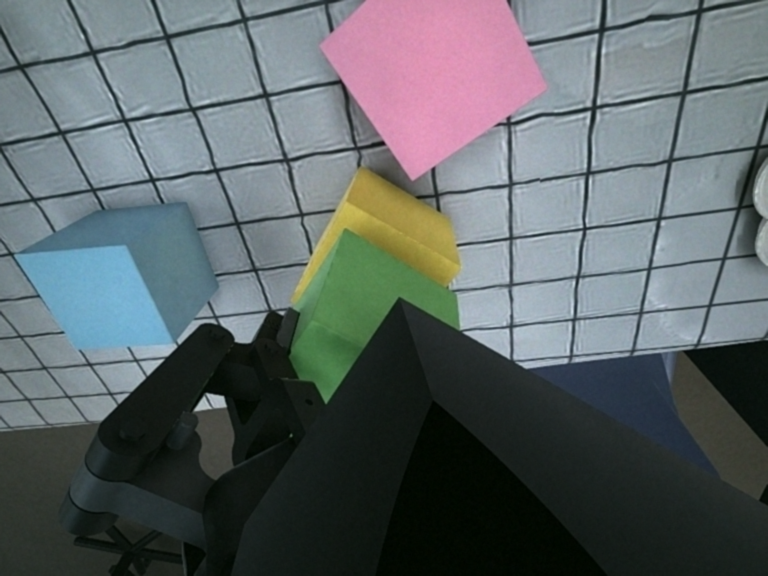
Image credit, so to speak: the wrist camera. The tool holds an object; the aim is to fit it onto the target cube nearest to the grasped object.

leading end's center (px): (368, 305)
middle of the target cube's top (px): (372, 286)
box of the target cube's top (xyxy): [289, 201, 463, 353]
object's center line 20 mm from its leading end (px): (363, 328)
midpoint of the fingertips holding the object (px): (353, 360)
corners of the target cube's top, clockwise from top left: (345, 201), (463, 268), (394, 353), (289, 302)
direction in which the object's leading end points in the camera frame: [0.09, -0.58, 0.81]
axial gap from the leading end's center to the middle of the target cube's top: 4 mm
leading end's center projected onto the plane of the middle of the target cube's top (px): (369, 300)

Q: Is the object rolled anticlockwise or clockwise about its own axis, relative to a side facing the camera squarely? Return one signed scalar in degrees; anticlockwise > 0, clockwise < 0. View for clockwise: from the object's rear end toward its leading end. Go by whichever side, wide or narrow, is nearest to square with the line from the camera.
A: -22

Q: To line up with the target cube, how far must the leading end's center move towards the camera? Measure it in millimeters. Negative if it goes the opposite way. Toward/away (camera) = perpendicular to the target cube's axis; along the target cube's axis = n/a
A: +10

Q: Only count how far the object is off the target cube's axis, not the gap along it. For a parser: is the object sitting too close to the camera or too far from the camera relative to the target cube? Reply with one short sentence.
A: It is too far from the camera.

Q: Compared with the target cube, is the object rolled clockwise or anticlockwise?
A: clockwise

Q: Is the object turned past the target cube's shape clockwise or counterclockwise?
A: clockwise

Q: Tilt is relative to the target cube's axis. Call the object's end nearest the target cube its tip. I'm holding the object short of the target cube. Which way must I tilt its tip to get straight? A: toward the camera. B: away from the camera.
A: B
